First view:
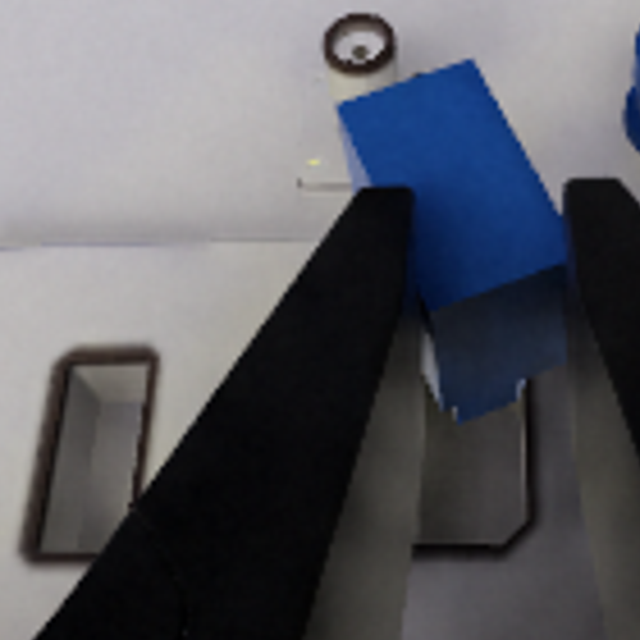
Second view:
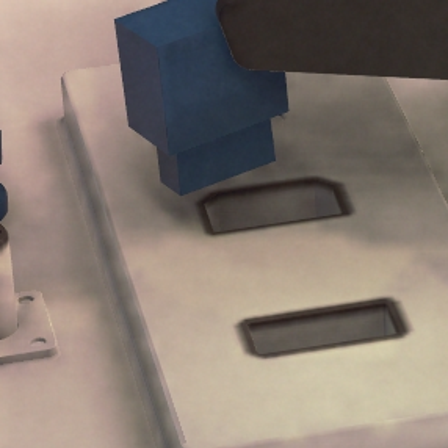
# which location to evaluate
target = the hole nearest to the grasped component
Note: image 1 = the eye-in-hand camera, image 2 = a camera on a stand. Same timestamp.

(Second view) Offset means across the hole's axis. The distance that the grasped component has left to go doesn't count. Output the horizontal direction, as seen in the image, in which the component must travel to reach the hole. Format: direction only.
right
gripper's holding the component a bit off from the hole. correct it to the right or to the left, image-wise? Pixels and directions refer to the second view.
to the right
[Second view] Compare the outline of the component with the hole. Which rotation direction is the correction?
Clockwise
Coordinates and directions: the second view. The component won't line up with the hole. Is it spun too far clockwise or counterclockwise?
It's spun 22° too far counterclockwise.
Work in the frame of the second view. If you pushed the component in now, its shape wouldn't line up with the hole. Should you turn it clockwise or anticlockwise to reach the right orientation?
Turn it clockwise.
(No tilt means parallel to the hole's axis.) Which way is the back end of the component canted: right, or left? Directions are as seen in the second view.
It's canted left.
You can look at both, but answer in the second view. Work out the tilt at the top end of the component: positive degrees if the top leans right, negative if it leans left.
-2°
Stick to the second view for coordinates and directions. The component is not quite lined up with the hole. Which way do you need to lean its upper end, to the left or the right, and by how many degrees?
To the right, 2°
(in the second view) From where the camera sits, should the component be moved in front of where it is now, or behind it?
behind
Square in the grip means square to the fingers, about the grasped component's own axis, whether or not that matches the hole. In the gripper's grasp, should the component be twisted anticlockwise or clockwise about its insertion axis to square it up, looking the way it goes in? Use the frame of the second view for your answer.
Clockwise
